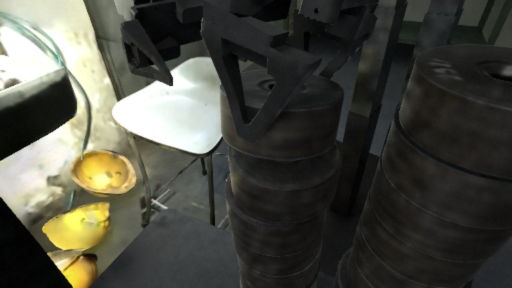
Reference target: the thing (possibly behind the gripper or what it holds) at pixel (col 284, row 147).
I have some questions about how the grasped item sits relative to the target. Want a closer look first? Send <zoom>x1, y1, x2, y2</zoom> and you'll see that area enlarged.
<zoom>160, 60, 360, 260</zoom>
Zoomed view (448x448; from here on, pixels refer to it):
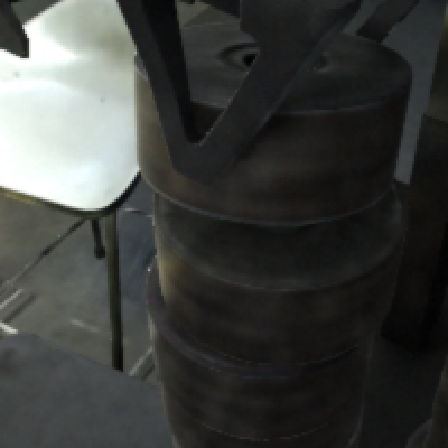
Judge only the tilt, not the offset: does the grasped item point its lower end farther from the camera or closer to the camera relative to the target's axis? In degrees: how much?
closer, 8 deg
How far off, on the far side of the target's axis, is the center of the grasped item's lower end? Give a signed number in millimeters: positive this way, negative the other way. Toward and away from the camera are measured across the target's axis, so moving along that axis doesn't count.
10
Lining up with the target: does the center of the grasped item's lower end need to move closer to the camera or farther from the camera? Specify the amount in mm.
closer, 10 mm
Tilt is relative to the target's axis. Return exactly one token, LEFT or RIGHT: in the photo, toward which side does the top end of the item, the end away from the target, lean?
RIGHT
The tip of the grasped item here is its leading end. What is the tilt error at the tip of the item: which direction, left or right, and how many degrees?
Left, 3°
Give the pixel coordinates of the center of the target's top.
[278, 196]
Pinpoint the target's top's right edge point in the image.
[408, 200]
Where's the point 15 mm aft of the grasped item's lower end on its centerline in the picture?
[266, 122]
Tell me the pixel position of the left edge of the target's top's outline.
[152, 193]
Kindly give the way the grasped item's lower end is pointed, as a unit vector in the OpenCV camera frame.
[-0.03, 0.87, 0.49]
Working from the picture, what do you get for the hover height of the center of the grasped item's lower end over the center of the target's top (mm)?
11 mm
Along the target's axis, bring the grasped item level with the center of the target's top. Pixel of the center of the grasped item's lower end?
[263, 181]
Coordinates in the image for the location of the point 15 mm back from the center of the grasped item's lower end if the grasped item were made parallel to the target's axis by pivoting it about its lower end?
[264, 125]
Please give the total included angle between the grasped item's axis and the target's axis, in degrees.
9 deg
